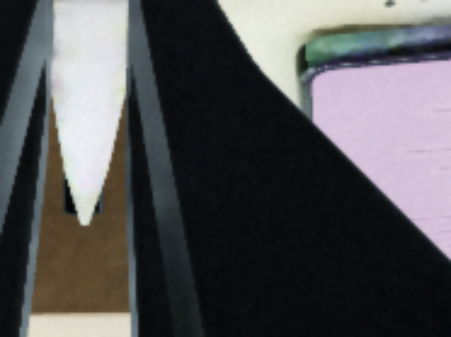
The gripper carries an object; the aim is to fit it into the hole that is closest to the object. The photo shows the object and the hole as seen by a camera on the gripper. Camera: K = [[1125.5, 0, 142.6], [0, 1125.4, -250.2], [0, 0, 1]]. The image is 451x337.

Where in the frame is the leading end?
(85,205)
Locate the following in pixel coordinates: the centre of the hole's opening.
(83,192)
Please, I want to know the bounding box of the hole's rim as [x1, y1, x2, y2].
[64, 171, 101, 215]
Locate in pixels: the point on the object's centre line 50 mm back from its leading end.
(89,106)
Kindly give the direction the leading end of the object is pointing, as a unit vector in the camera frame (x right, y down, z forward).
[-0.05, 0.59, 0.81]
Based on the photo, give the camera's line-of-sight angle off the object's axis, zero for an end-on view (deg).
14 deg
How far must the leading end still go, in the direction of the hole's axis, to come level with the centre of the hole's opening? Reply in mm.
12.2 mm
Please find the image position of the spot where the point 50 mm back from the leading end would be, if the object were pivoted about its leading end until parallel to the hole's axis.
(92,49)
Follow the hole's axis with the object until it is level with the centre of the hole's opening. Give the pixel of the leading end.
(83,234)
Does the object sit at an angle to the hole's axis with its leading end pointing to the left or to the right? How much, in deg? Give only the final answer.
0 deg
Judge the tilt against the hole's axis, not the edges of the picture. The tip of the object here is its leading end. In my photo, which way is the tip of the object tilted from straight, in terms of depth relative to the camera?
Away from the camera
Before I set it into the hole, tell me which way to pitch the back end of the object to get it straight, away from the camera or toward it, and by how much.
Away from the camera by 9°
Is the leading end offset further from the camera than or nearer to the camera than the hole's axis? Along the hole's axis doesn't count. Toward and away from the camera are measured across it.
Nearer
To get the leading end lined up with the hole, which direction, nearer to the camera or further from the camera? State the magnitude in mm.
Further, 7.6 mm
